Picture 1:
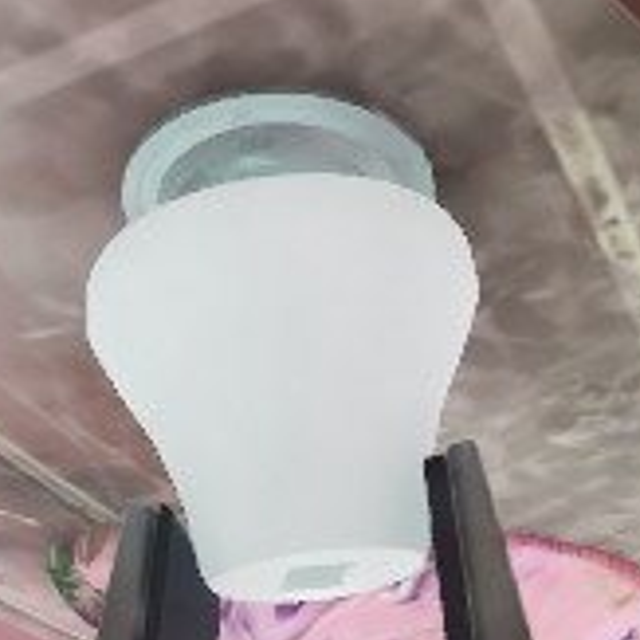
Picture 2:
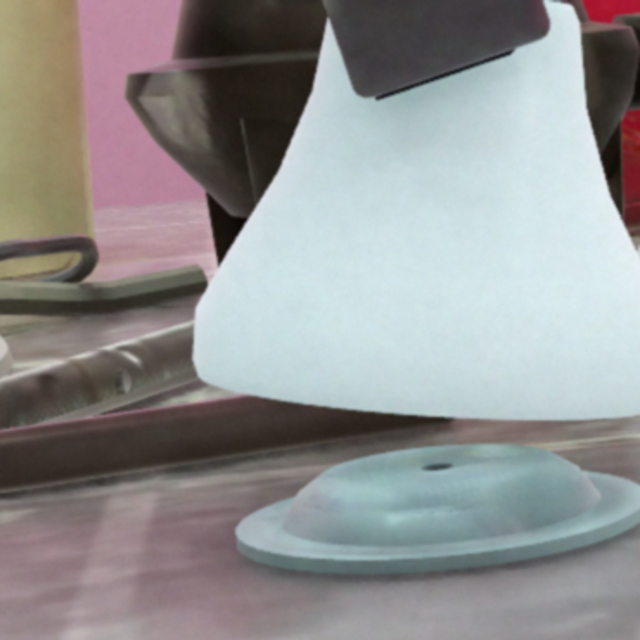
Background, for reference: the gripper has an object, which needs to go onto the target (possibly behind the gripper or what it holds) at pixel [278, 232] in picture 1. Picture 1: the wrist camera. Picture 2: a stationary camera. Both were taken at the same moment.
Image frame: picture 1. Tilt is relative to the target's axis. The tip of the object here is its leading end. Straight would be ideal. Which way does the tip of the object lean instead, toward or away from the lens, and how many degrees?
Toward the lens, 7°
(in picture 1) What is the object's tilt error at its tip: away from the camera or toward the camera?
The tip is off by 7° toward the camera.
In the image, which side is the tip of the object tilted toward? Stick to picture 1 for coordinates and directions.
Left
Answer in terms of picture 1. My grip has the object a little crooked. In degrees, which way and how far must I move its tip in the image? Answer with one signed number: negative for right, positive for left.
-6°
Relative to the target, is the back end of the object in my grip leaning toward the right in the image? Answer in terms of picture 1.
Yes
